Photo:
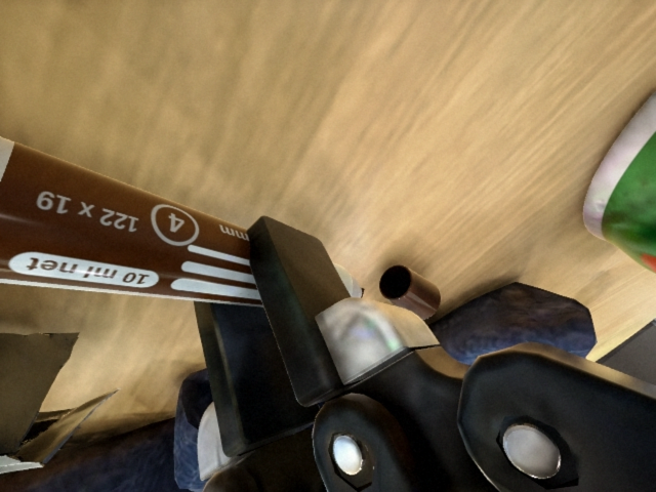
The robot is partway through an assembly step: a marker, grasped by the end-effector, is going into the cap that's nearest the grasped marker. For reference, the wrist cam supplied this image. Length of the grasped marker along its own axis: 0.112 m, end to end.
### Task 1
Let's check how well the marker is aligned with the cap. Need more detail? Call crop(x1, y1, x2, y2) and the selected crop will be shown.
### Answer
crop(320, 240, 430, 350)
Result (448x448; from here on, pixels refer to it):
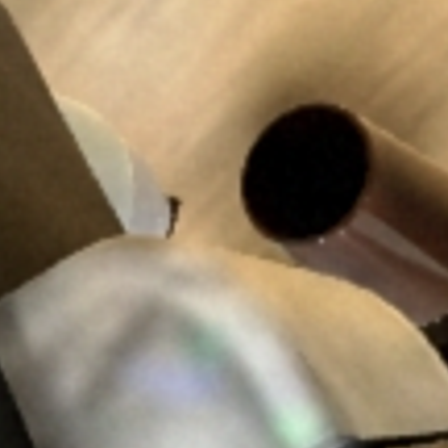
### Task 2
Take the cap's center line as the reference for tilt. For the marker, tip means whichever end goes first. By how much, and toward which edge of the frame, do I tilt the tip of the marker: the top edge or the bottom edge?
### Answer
7° toward the bottom edge
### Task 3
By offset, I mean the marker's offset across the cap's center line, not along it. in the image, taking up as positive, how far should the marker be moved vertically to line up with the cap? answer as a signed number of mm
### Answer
+10.7 mm
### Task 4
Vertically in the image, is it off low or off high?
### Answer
Low
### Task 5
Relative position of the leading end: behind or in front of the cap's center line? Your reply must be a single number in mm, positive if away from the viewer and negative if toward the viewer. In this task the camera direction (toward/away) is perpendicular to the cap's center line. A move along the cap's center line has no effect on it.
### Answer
2.5
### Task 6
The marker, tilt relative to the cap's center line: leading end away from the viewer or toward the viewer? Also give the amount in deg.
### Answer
12 degrees away
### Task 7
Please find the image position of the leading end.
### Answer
(175, 219)
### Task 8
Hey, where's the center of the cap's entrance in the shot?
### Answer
(304, 172)
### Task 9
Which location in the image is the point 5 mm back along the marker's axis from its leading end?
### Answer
(149, 213)
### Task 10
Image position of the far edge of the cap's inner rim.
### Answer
(255, 144)
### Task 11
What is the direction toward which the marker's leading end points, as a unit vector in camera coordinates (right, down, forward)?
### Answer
[0.58, 0.25, 0.77]
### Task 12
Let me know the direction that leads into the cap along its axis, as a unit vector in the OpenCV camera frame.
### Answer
[0.66, 0.43, 0.62]
